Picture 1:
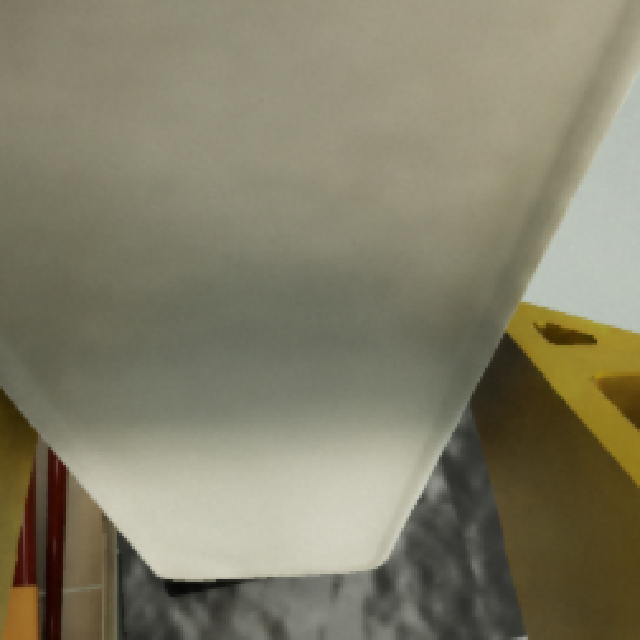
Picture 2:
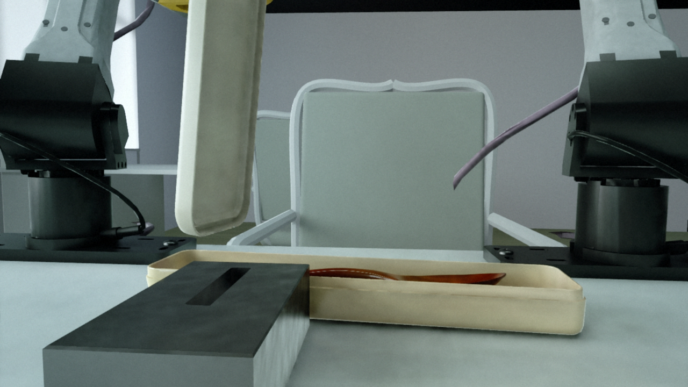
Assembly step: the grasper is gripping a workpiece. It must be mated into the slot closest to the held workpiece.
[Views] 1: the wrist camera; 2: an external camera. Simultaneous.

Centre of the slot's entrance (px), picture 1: (267, 556)
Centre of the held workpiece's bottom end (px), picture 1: (269, 560)
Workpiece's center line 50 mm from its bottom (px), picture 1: (262, 510)
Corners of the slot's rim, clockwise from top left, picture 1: (162, 556), (365, 517), (374, 557), (165, 598)
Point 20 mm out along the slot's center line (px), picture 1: (267, 549)
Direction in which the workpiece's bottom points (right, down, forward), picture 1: [0.05, 0.62, 0.79]
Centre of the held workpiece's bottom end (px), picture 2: (215, 229)
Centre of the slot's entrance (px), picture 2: (222, 283)
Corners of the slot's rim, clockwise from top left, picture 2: (183, 304), (231, 267), (251, 267), (209, 305)
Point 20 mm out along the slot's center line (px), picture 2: (221, 238)
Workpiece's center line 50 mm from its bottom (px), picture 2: (224, 112)
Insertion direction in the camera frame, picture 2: [-0.01, 1.00, 0.08]
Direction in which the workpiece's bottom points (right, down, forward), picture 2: [-0.10, 0.99, 0.08]
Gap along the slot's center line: 23.5 mm
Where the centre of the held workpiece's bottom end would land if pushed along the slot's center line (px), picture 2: (215, 283)
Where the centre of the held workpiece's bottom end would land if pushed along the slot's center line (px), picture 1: (269, 568)
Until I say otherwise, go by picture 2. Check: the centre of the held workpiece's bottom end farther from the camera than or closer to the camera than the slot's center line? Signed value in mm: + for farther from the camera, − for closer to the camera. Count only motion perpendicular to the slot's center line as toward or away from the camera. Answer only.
0.9
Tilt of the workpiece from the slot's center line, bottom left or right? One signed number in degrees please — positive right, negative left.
-5
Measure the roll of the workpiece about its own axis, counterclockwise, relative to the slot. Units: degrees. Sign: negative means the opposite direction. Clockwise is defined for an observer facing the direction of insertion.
-7
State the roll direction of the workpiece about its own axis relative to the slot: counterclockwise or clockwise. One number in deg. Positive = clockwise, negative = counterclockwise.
7
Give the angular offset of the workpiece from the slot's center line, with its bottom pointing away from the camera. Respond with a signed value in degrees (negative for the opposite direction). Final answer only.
1
